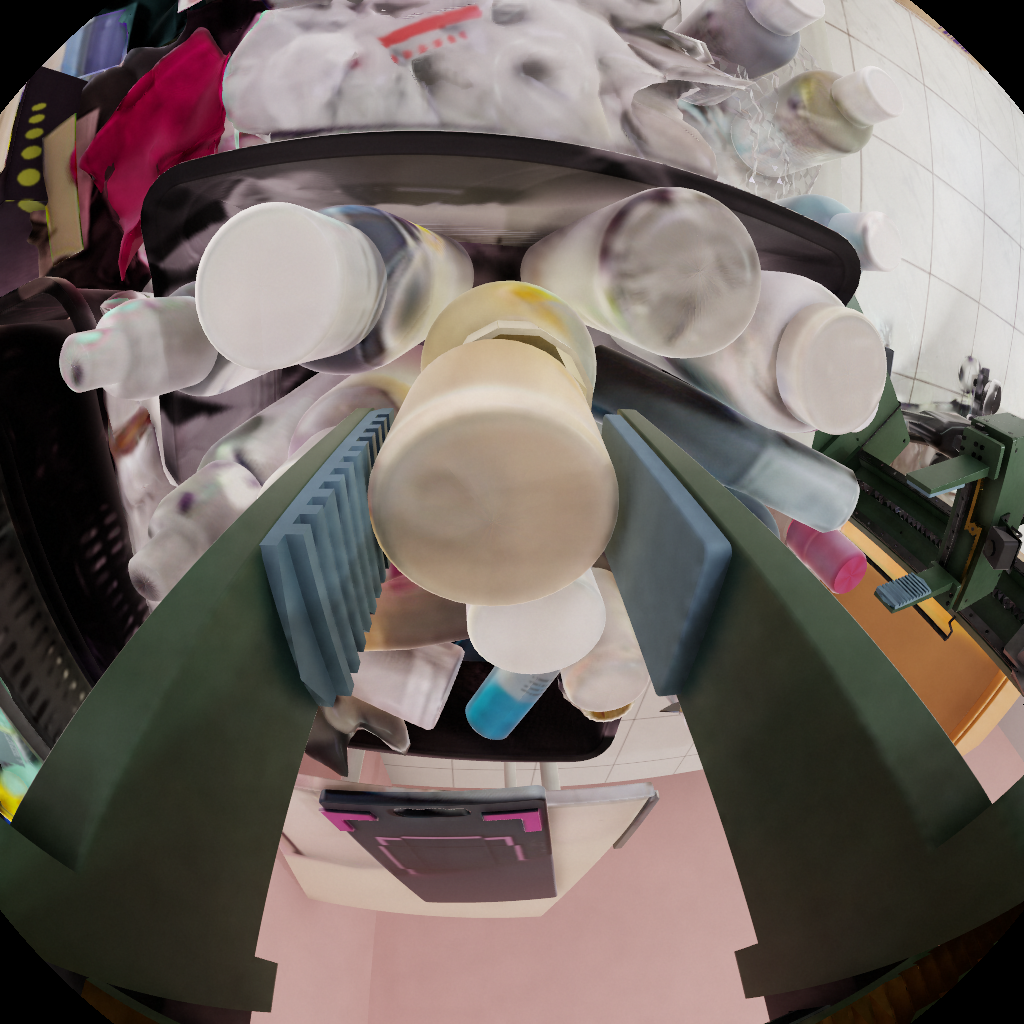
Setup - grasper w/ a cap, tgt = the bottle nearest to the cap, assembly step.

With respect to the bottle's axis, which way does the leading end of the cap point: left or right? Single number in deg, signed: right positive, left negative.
1

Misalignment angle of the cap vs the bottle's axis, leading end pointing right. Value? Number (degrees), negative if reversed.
1

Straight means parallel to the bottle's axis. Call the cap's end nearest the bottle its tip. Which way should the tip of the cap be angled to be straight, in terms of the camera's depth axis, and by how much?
Away from the camera, 7°

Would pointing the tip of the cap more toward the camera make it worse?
Yes

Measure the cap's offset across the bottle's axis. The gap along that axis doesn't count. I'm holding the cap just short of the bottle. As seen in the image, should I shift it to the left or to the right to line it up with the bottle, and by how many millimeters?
To the right, 5.0 mm

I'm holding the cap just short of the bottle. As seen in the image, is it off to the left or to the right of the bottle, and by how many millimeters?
To the left, 5.0 mm

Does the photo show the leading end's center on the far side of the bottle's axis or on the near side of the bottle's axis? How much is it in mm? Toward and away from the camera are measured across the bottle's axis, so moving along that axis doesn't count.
4.0 mm to the far side

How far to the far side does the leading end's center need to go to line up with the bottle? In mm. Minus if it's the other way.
-4.0

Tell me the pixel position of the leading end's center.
x=495, y=430

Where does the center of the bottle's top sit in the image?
x=516, y=404

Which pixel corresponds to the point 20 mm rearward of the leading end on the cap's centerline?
x=496, y=479

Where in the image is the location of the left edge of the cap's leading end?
x=404, y=442

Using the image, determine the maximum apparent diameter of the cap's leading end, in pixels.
187

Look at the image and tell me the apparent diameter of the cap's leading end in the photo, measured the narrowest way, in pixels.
169

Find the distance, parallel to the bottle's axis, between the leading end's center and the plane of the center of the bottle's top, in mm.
Unclear from nearly end-on: probably 0 to 11 mm. A side view would help.

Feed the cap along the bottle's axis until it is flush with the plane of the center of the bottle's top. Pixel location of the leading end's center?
x=495, y=425
